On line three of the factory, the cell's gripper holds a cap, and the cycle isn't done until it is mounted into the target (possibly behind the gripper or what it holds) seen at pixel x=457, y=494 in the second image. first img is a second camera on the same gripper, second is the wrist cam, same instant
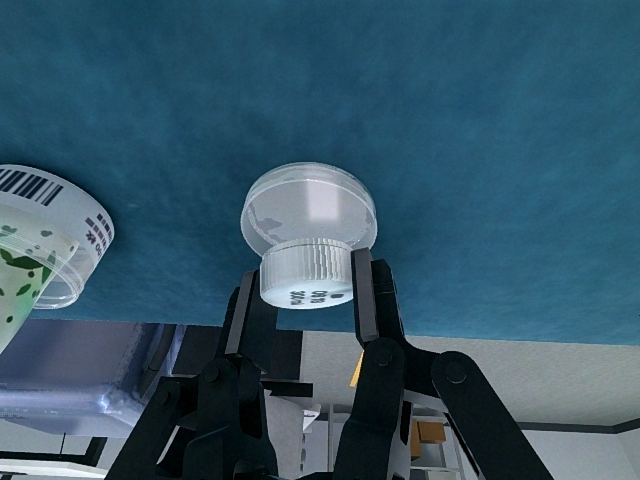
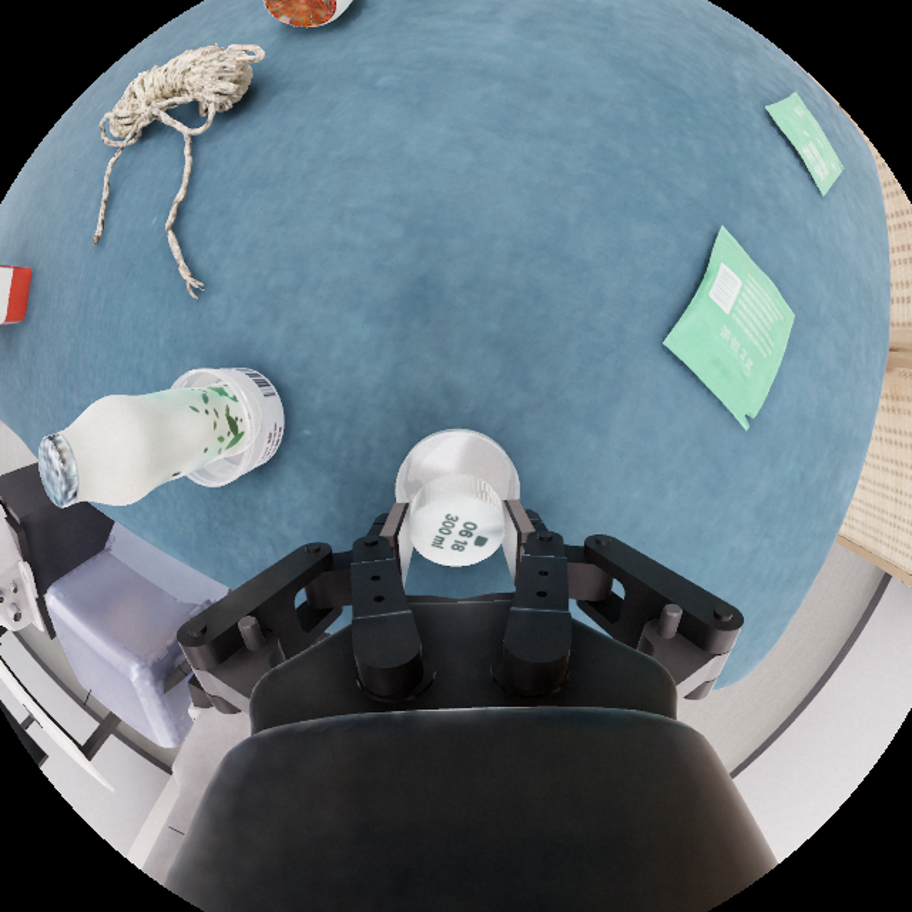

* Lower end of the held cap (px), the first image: [308, 257]
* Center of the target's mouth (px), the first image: [308, 233]
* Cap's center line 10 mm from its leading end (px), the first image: [310, 279]
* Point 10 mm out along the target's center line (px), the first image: [307, 250]
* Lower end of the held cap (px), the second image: [456, 509]
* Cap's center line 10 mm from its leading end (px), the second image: [457, 523]
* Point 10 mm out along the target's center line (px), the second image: [457, 501]
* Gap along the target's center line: 11 mm
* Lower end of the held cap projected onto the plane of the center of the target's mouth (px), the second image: [456, 500]
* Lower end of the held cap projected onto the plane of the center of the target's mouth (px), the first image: [310, 238]
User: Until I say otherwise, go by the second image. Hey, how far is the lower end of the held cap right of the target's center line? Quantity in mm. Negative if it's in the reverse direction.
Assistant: -1
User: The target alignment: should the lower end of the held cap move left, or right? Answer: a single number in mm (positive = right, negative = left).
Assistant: 1
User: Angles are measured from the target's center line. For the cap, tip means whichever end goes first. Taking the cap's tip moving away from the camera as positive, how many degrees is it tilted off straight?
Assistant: -16°
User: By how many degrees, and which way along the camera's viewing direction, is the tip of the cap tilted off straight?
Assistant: 16° toward the camera
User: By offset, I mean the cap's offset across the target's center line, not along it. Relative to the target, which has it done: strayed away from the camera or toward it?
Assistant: away
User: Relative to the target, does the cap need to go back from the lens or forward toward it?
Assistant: Forward toward the lens, 3 mm.
